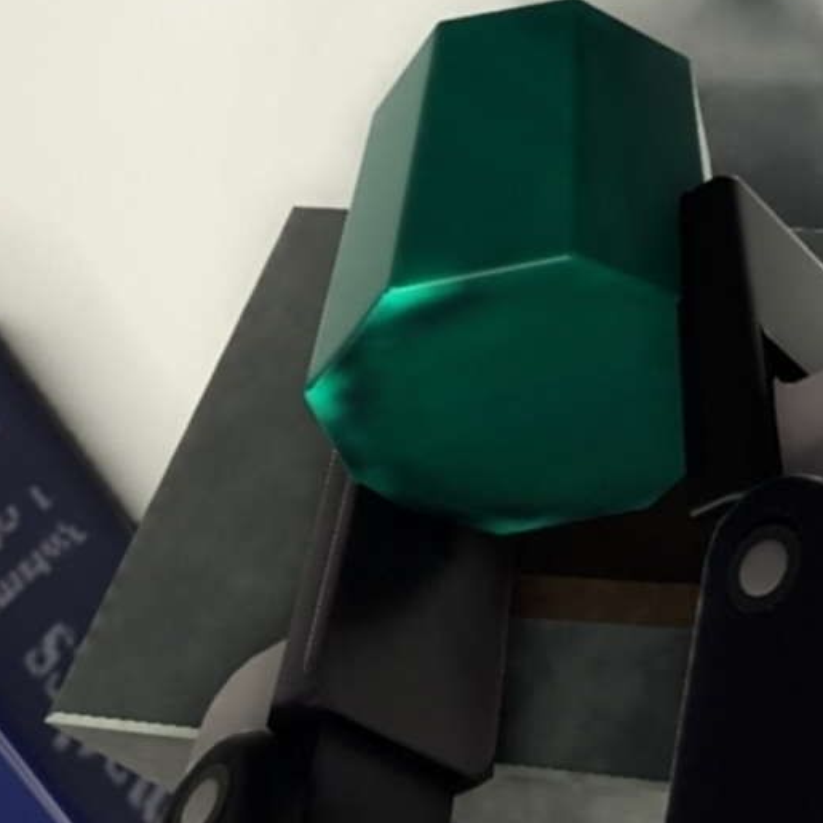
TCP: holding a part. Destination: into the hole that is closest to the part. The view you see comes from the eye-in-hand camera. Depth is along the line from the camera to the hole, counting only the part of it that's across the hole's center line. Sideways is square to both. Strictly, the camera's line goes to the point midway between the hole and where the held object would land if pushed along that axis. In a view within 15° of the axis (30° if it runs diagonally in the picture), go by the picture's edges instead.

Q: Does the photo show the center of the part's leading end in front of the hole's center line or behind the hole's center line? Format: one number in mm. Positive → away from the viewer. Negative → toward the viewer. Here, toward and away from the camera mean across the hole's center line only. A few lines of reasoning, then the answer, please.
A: Leading end at (577, 366), hole at (601, 408)
Gap along the axis ≈ 13.8 mm
Pushed straight in, it lands at (597, 423)
Its miss has a component of 12.3 px toward the viewer
Scale that way ≈ 7.07 px/mm
Offset = 12.3 / 7.07 = 1.7 mm
Answer: -1.7

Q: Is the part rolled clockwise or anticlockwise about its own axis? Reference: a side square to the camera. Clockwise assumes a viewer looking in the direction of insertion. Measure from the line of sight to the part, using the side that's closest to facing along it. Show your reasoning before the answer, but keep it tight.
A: Across its leading end, its midline runs from (498, 380) to (655, 353)
Square to the camera, that would run from (500, 397) to (652, 336)
So it's rolled about 16° clockwise
Answer: clockwise

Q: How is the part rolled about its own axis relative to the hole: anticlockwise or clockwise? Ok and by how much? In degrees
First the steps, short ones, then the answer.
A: Across its leading end, its midline runs from (498, 380) to (655, 353)
Matched to the hole, that would run from (501, 364) to (654, 369)
So it's rolled about 14° anticlockwise
Answer: anticlockwise, 14 degrees

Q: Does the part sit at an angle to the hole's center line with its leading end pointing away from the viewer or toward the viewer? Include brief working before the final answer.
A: Leading end at (577, 366)
30 mm back along its center line: (511, 182)
If it were straight, that would be at (519, 208)
The difference has a component of 29.0 px away from the viewer
At about 7.61 px/mm, that's 29.0 / 7.61 = 3.8 mm
Its back end leans asin(3.8 / 30) = 7° that way, so its leading end points toward the viewer
Answer: toward

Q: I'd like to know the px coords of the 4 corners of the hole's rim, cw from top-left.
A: (496, 262), (775, 276), (736, 593), (400, 563)

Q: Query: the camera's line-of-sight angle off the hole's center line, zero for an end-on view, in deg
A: 30 degrees
